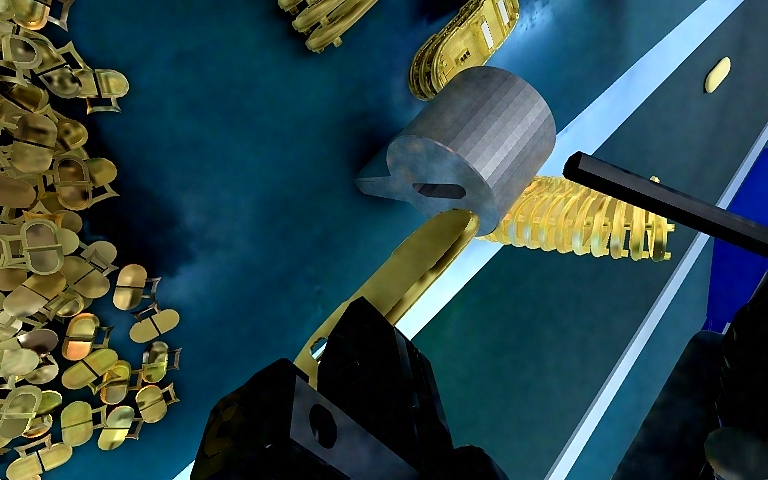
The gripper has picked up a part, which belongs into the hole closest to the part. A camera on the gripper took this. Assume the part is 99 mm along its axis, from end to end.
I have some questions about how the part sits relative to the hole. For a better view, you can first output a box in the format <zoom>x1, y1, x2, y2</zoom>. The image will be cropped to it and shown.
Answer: <zoom>210, 80, 610, 480</zoom>
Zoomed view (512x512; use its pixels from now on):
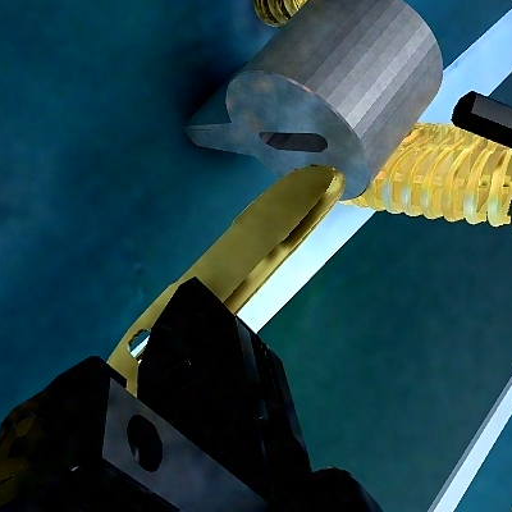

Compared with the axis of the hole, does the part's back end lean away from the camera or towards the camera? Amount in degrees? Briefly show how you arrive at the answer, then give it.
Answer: If it were straight, the part would be seen about 61° from end-on
It's seen about 63° from end-on
Its back end leans 63 - 61 = 2° away from the camera, so its leading end points towards the camera
=> away, 2°

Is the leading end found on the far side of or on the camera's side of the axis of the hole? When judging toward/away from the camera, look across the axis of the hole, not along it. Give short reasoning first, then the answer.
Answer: Leading end at (328, 168), hole at (292, 142)
Gap along the axis ≈ 2.8 mm
Pushed straight in, it lands at (332, 162)
Its miss has a component of 8.8 px towards the camera
Scale that way ≈ 1.44 px/mm
Offset = 8.8 / 1.44 = 6.1 mm
=> camera's side

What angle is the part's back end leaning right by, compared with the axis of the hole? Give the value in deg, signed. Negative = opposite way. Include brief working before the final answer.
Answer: Leading end at (328, 168)
50 mm back along its center line: (228, 273)
If it were straight, that would be at (238, 281)
The difference has a component of 12.2 px left
At about 3.24 px/mm, that's 12.2 / 3.24 = 3.8 mm
Its back end leans asin(3.8 / 50) = 4° that way, so its leading end points right
=> -4
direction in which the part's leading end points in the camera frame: [0.68, -0.68, 0.27]
